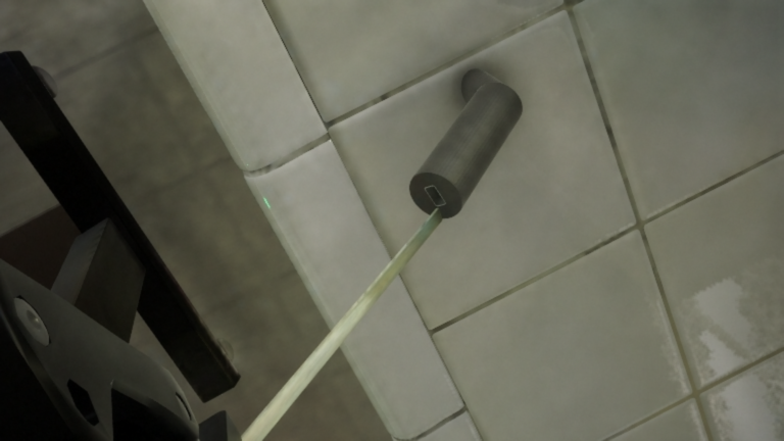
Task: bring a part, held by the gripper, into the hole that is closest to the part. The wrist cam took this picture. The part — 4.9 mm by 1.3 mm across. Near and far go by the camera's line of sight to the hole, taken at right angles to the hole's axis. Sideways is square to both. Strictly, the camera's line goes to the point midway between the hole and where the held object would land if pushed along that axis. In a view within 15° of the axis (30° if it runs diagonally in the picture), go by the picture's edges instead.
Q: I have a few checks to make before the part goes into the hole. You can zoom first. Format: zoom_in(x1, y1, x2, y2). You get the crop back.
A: zoom_in(390, 180, 500, 290)
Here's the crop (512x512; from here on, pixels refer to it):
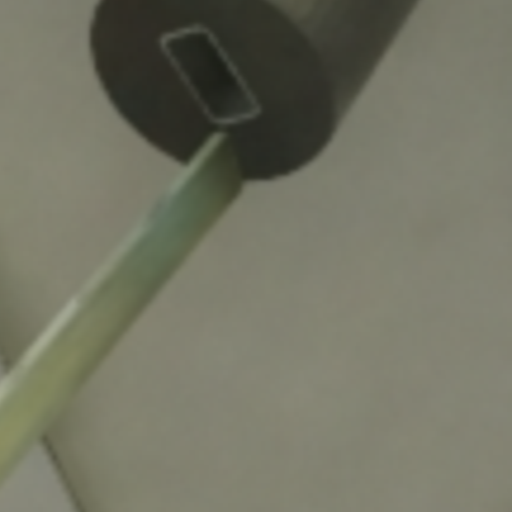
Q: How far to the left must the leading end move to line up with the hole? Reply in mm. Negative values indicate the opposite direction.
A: 4.7
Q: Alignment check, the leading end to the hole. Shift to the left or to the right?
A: left
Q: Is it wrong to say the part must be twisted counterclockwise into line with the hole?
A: No
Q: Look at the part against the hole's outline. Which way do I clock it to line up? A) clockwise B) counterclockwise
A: B
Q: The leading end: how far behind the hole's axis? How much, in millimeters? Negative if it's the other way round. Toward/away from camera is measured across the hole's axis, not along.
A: 5.0
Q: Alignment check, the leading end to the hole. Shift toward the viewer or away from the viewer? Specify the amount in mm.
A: toward, 5.0 mm
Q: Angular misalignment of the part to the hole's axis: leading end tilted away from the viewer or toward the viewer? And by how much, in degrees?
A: away, 13 degrees
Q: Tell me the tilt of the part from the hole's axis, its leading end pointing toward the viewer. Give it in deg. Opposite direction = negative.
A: -13
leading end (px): [229, 160]
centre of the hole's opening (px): [210, 75]
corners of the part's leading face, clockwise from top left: [213, 131], [228, 130], [245, 189], [229, 190]
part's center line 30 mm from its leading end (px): [68, 352]
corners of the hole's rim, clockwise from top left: [161, 41], [203, 28], [259, 110], [216, 122]
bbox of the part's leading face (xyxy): [213, 130, 245, 190]
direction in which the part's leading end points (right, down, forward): [0.41, -0.44, 0.80]
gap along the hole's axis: 1.4 mm
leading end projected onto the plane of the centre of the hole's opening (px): [236, 149]
